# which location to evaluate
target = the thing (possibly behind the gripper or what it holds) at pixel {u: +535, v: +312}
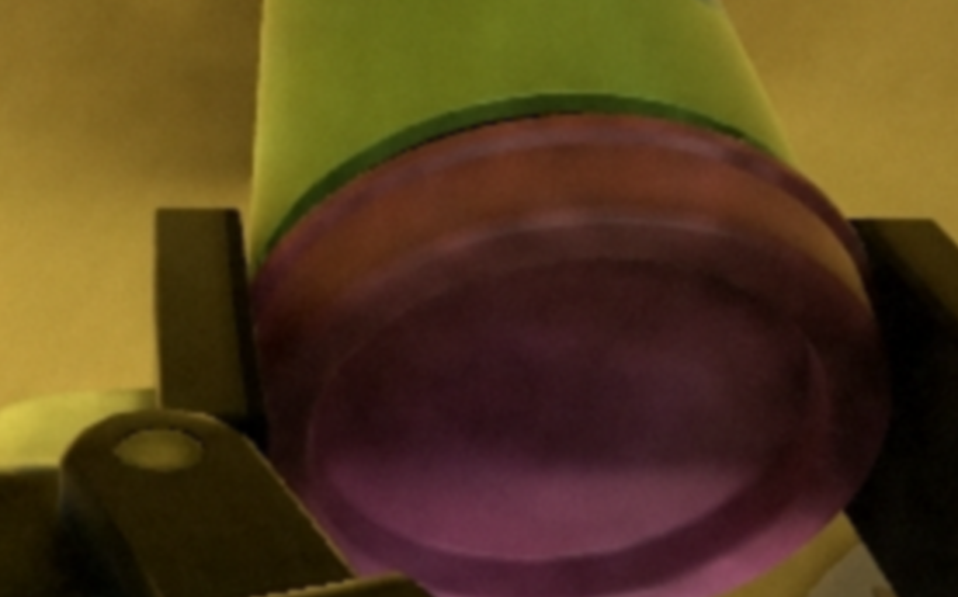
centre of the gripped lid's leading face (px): [545, 355]
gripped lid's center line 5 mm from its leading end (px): [555, 403]
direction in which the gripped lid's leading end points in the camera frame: [0.02, -0.65, 0.76]
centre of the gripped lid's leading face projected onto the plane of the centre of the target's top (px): [540, 327]
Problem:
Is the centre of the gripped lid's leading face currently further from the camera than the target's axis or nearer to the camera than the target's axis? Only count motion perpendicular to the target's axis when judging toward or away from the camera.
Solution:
further
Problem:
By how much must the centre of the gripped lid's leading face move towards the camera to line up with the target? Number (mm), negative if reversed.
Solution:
1.8
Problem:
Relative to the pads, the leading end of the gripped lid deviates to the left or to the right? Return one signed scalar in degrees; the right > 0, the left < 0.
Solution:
-1
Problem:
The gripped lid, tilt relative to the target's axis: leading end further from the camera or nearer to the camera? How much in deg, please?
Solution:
1° further
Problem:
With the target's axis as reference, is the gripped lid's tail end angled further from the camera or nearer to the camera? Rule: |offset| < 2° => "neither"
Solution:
neither
